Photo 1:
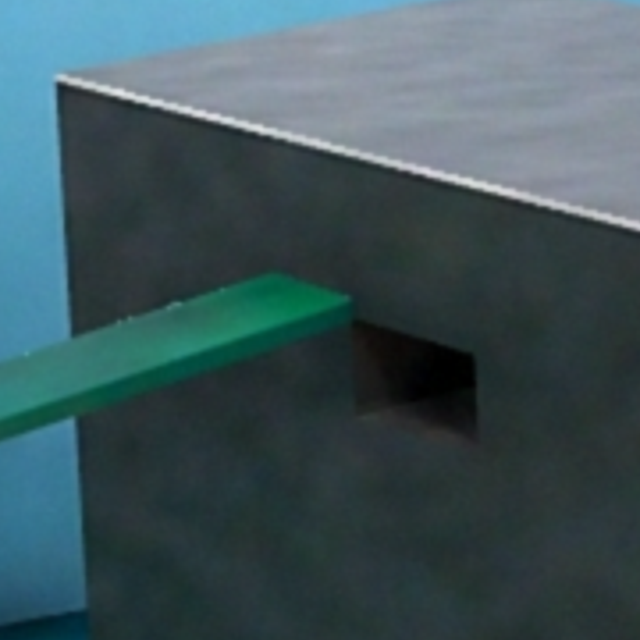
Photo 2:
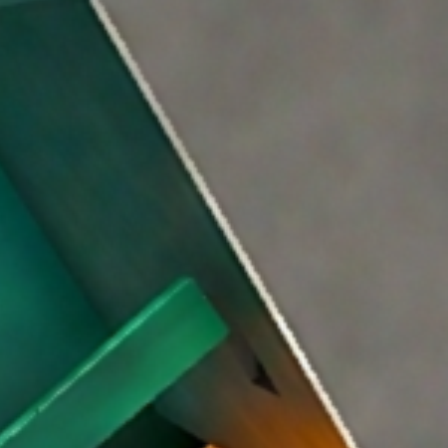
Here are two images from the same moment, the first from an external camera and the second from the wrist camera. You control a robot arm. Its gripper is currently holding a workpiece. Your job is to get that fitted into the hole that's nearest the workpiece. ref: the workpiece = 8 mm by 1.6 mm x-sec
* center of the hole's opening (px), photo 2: (238, 342)
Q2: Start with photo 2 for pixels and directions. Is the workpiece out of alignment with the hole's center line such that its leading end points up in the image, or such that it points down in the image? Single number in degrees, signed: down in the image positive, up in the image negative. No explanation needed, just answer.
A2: -4
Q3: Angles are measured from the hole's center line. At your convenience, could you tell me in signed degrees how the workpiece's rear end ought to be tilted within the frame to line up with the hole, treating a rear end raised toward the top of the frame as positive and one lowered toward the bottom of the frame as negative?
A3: +4°
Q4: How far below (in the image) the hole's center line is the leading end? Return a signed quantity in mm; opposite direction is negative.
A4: -5
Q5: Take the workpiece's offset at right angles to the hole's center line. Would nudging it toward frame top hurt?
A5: Yes
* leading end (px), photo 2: (208, 302)
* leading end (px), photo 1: (315, 295)
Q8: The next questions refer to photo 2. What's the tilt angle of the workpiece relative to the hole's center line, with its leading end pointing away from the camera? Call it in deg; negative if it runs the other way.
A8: -4
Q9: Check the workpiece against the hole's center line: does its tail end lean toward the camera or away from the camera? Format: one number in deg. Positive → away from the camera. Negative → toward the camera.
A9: 4
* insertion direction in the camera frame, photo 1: [0.82, -0.17, 0.55]
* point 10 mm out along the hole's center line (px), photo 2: (162, 399)
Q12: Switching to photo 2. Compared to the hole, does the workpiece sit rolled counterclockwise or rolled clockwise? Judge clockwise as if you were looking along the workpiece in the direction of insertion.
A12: clockwise
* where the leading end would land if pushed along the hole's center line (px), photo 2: (223, 291)
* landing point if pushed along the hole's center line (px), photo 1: (337, 290)
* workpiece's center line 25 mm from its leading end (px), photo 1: (27, 392)
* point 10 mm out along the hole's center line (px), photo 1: (292, 416)
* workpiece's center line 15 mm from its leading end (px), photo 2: (95, 400)
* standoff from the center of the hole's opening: 2 mm
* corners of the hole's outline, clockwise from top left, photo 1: (350, 316), (474, 354), (478, 456), (354, 415)
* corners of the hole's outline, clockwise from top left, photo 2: (195, 289), (222, 299), (281, 396), (251, 383)
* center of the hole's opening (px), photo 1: (413, 385)
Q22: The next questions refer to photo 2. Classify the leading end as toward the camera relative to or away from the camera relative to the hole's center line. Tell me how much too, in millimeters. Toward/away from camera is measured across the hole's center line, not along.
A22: toward, 8 mm
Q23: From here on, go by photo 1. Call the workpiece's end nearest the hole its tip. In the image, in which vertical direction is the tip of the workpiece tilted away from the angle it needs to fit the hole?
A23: Up
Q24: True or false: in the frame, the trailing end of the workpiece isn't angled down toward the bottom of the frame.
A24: False
